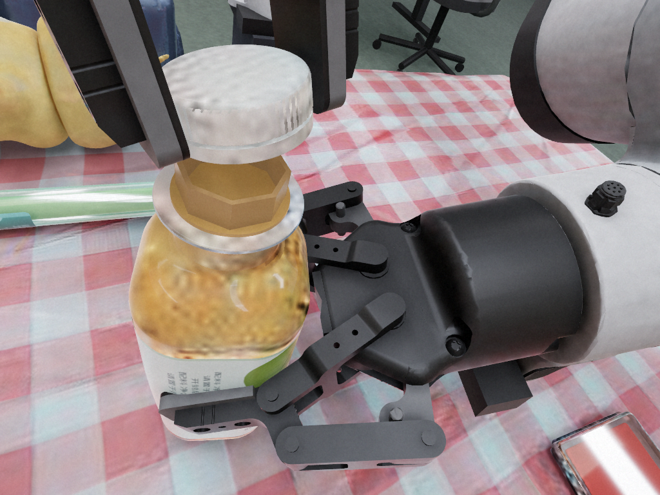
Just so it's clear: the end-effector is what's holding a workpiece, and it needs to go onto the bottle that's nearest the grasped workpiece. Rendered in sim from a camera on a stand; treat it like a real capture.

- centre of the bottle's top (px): (234, 163)
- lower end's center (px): (242, 124)
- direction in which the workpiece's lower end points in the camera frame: [0.00, 0.69, 0.72]
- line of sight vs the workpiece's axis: 62°
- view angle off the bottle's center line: 50°
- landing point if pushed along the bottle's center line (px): (239, 157)
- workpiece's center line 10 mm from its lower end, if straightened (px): (245, 87)
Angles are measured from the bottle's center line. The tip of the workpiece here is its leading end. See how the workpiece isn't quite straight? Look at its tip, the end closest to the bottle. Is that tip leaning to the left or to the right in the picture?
Right
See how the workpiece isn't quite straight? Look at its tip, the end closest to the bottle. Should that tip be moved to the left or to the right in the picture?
Left
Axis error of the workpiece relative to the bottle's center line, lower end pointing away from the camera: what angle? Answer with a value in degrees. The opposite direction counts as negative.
-6
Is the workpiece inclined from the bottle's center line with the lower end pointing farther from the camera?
no
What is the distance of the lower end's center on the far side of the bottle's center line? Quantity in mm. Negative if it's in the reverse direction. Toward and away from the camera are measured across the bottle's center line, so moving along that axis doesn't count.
3
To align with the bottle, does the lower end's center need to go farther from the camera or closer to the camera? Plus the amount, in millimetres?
3 mm closer
